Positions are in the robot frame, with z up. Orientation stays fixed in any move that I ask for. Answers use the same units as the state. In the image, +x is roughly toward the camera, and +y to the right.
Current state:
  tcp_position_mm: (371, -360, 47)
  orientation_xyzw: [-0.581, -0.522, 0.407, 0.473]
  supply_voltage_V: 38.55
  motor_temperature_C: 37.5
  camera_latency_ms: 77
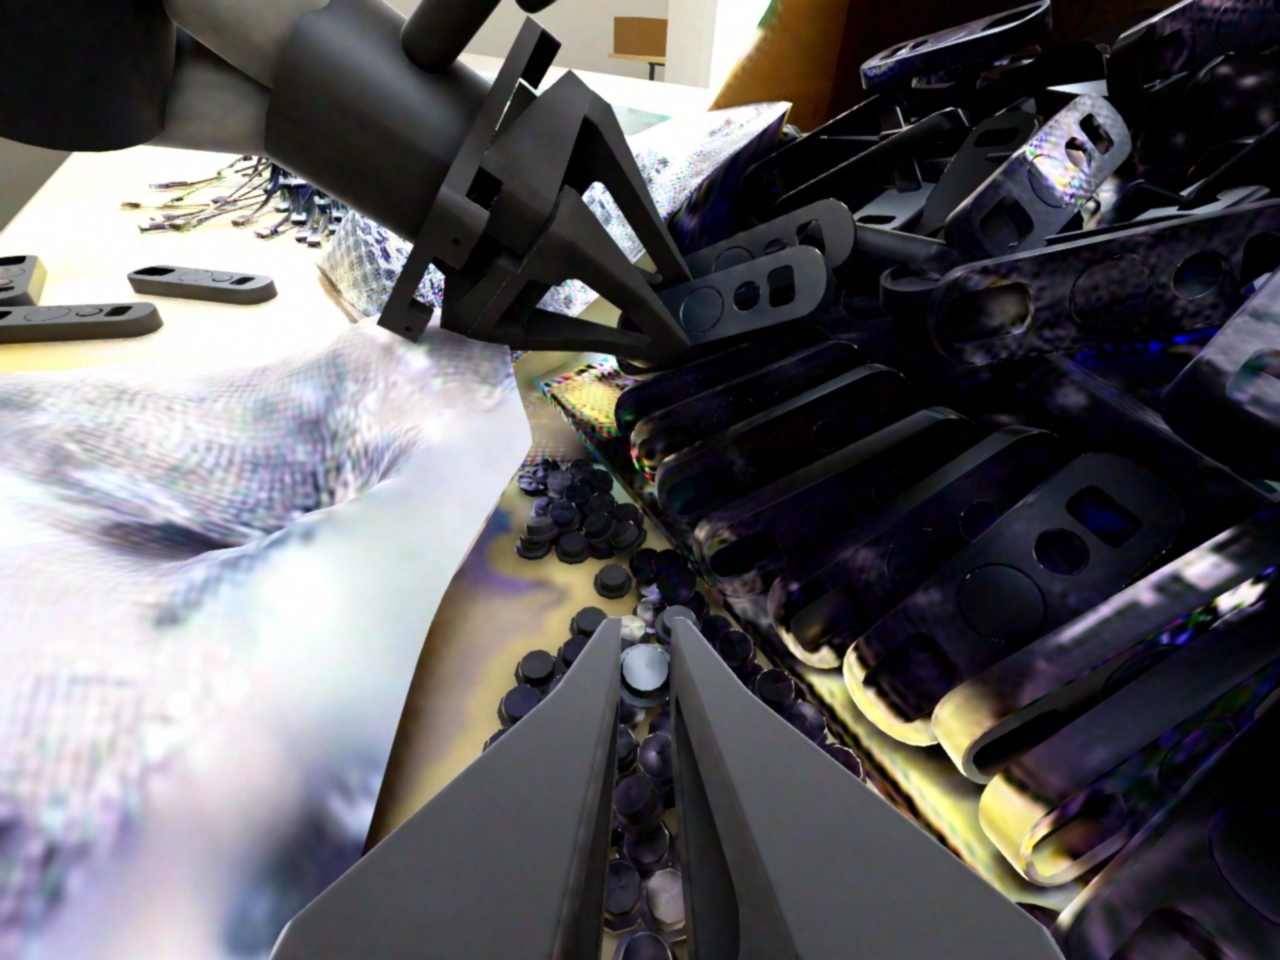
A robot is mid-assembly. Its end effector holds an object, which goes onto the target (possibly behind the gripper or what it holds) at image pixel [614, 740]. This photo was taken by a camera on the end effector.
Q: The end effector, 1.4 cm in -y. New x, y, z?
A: (371, -374, 47)

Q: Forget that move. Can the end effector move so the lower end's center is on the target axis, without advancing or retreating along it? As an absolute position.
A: (367, -365, 47)
